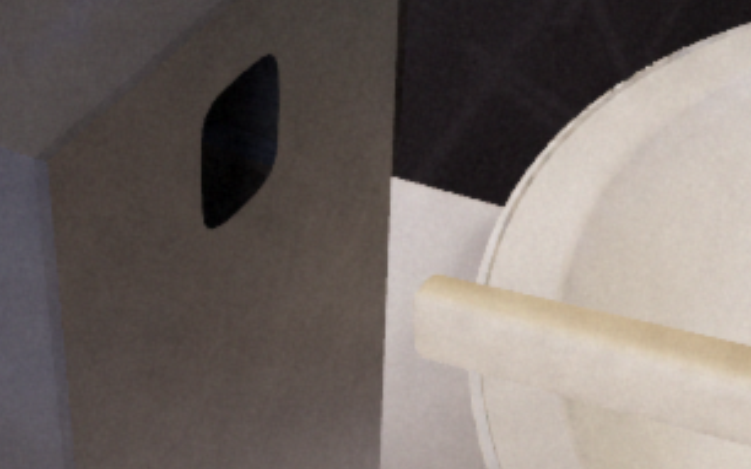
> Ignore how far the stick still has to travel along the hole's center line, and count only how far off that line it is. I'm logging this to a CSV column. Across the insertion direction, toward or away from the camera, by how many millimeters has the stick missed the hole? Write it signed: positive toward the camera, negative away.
1

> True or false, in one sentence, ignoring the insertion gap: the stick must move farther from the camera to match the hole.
True, it must move farther from the camera.

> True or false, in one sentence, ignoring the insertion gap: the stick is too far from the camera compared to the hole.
False, it is not too far from the camera.

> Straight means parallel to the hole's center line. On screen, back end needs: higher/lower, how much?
Lower, 5.9°

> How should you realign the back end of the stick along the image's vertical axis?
Tilt it down

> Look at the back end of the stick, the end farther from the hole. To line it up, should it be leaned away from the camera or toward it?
Away

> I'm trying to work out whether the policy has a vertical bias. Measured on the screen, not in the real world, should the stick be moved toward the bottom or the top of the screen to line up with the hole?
Top

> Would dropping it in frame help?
No

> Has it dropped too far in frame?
Yes
